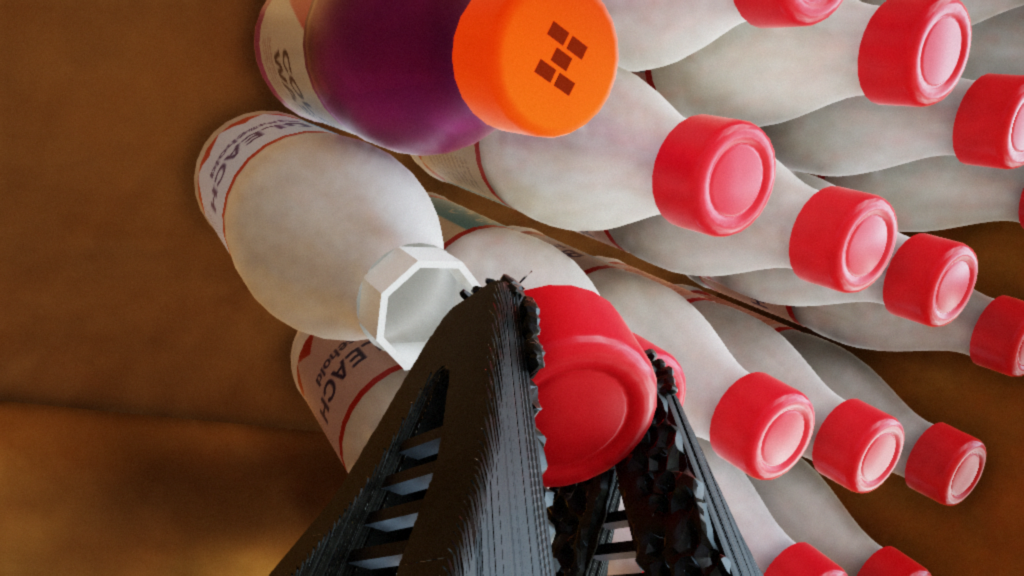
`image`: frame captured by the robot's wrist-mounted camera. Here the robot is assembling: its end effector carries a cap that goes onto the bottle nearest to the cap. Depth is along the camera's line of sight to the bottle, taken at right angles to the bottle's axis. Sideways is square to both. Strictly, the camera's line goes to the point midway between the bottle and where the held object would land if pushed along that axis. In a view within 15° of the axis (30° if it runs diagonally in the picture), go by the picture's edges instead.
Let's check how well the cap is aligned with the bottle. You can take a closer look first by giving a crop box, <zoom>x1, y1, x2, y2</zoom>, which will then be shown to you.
<zoom>310, 176, 710, 576</zoom>
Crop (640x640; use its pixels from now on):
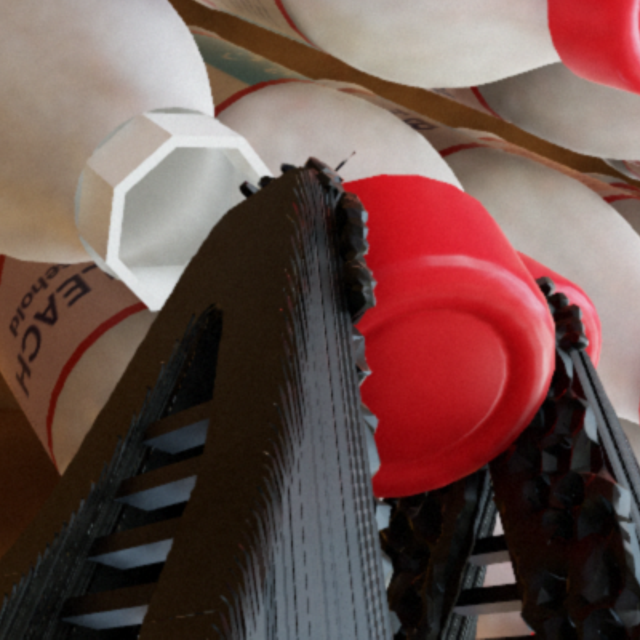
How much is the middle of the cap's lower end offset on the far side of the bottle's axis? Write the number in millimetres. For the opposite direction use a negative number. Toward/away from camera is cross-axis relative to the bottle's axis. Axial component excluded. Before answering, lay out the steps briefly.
Leading end at (374, 299), bottle at (197, 223)
Gap along the axis ≈ 31.1 mm
Pushed straight on, it lands at (242, 204)
Its miss has a component of 23.6 px away from the camera
Scale that way ≈ 6.89 px/mm
Offset = 23.6 / 6.89 = 3.4 mm
So: 3.4
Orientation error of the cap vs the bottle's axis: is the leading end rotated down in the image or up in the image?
up
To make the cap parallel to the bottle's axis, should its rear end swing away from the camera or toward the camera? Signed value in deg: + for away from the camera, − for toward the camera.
4
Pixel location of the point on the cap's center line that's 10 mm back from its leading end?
(403, 361)
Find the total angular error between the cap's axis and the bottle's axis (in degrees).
19
